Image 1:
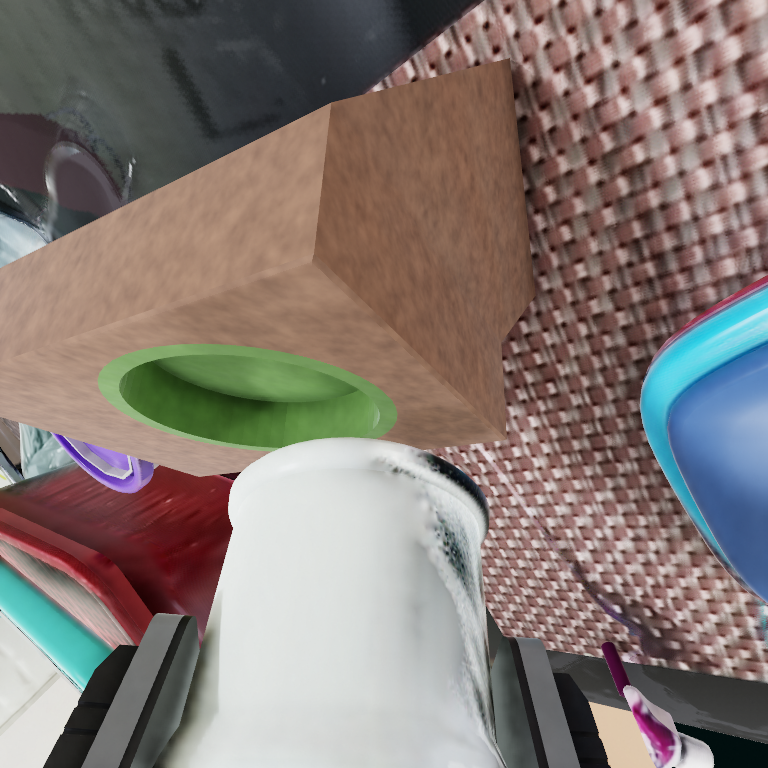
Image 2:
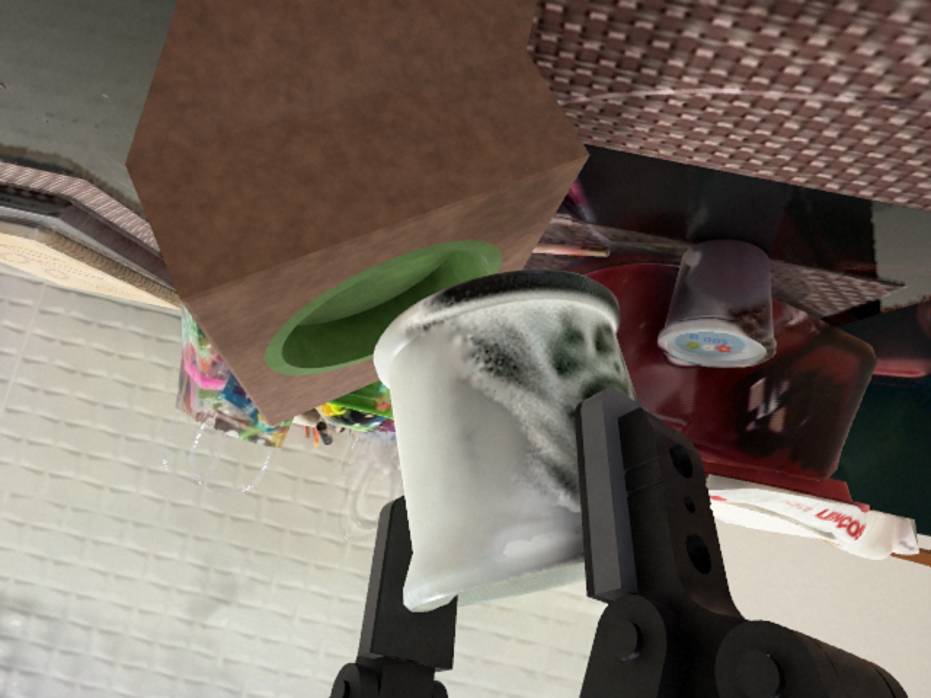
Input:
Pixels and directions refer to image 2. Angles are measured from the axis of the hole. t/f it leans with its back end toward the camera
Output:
true
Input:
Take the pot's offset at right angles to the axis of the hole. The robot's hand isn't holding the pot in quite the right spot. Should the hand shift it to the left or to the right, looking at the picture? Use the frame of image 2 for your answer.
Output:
It should shift it to the left.
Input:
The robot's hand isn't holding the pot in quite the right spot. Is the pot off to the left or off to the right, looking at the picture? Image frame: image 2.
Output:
It's off to the right.
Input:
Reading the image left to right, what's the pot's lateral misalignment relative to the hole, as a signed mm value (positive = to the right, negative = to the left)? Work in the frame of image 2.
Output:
+23.7 mm
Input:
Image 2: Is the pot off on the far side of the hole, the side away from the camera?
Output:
No
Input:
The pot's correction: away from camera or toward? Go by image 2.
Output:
Away from the camera.
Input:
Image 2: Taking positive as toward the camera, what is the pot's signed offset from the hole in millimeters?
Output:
+18.0 mm
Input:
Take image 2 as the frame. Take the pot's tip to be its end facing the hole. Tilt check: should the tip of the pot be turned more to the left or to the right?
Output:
left
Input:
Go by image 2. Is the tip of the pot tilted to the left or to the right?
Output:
The tip is tilted to the right.
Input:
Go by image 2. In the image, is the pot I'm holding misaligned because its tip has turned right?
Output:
Yes
